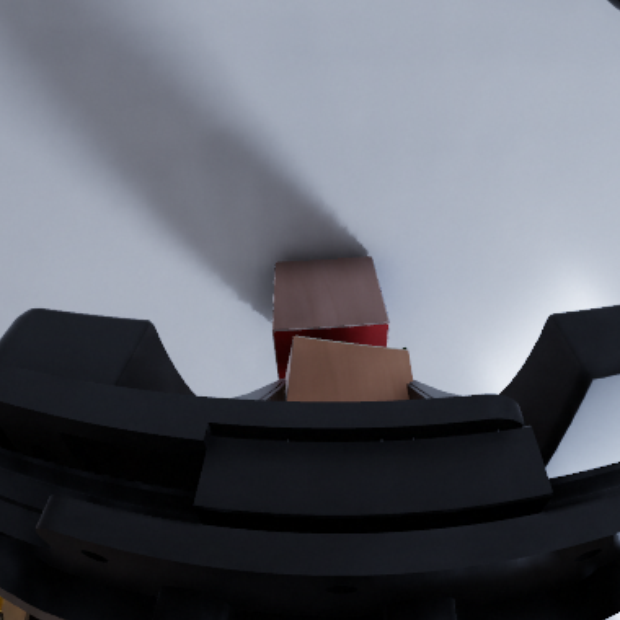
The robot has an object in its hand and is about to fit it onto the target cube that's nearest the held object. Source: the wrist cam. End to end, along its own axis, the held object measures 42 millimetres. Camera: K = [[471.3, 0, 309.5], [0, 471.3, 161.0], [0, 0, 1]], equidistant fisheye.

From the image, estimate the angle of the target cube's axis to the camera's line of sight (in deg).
48 deg
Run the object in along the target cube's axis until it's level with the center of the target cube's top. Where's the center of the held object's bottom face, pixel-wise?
(339, 365)
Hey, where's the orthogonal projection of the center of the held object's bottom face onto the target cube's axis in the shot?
(333, 379)
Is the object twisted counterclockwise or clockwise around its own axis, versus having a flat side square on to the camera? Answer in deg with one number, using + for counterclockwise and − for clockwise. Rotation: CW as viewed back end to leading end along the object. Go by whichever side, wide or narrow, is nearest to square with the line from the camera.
-11
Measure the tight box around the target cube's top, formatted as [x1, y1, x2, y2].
[271, 321, 390, 402]
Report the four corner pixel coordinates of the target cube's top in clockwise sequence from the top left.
(271, 329), (390, 321), (384, 395), (280, 402)
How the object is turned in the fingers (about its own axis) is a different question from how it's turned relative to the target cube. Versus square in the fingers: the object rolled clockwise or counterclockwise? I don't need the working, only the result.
Clockwise
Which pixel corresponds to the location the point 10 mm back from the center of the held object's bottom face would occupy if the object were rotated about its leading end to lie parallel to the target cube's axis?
(343, 399)
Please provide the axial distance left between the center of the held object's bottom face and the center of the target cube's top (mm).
6.3 mm
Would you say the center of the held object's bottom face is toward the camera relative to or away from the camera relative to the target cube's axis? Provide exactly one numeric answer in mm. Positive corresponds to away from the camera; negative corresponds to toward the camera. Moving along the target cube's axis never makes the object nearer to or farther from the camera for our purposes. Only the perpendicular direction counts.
-0.3
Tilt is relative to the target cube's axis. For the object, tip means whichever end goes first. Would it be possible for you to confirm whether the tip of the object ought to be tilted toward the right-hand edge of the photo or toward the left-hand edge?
It ought to be tilted toward the left-hand edge.
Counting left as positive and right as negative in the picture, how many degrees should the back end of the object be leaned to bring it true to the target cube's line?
-5°
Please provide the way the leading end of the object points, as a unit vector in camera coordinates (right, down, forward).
[0.05, -0.39, 0.92]
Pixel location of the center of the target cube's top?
(332, 366)
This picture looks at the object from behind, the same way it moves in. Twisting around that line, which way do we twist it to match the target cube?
Counterclockwise.
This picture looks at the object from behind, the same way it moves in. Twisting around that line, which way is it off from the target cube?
Clockwise.
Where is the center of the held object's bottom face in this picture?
(340, 377)
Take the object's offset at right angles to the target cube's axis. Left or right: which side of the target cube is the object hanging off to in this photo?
right
